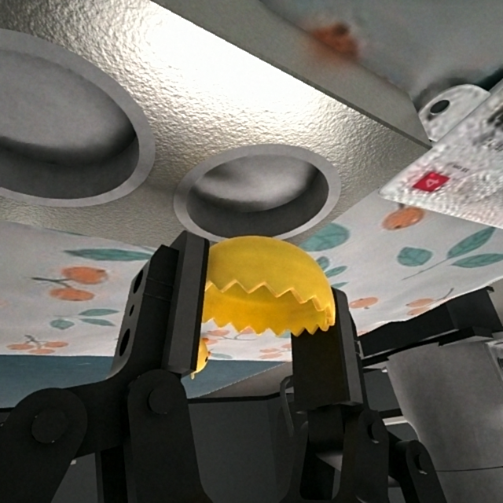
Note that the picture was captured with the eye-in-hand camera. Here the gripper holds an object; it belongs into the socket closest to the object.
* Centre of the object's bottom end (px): (262, 253)
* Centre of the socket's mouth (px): (258, 204)
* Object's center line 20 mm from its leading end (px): (254, 312)
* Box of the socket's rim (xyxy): [186, 154, 328, 239]
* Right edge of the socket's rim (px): (328, 193)
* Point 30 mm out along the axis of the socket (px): (269, 287)
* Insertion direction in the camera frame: [-0.11, -0.88, 0.47]
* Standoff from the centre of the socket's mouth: 15.6 mm
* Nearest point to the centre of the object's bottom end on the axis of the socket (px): (263, 245)
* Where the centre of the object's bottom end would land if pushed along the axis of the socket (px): (256, 213)

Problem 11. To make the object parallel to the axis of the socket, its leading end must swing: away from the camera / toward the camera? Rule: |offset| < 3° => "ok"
ok

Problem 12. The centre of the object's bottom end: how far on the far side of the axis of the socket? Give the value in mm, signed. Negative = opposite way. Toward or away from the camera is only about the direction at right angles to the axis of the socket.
5.3

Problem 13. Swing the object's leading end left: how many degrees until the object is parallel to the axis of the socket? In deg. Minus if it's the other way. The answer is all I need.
13
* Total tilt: 13°
